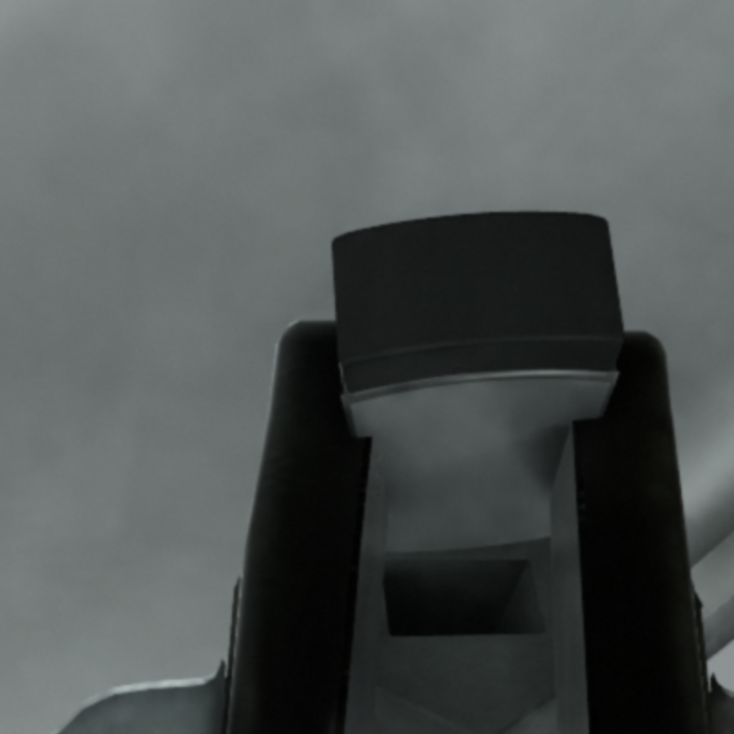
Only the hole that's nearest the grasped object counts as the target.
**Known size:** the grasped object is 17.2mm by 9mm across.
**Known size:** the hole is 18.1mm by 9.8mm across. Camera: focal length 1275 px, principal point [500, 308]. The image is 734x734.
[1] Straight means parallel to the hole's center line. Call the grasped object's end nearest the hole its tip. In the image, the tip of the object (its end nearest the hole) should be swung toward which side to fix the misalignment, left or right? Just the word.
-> left
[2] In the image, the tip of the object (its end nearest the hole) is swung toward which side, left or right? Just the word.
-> right
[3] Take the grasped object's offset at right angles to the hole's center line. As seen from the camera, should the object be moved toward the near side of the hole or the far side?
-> far
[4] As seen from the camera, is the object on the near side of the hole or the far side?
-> near
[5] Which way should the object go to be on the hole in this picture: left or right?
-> right
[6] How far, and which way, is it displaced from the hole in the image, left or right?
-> 3.7 mm left
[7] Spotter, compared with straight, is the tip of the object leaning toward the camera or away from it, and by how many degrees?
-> Away from the camera, 27°
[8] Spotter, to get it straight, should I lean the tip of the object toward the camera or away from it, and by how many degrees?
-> Toward the camera, 27°
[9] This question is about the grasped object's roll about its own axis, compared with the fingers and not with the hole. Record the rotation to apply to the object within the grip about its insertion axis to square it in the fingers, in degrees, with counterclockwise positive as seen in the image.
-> -7°
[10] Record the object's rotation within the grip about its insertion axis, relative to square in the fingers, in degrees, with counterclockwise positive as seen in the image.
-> +7°
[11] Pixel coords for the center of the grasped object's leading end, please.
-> [463, 503]
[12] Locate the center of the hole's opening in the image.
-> [462, 596]
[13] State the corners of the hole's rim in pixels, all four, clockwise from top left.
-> [379, 559], [529, 559], [546, 633], [389, 636]
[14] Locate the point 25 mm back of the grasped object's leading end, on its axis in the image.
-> [467, 430]
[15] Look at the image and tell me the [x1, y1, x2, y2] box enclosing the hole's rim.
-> [379, 559, 546, 636]
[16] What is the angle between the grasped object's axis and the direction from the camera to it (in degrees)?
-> 13
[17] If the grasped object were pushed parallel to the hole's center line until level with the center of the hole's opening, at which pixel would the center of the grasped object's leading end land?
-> [414, 625]
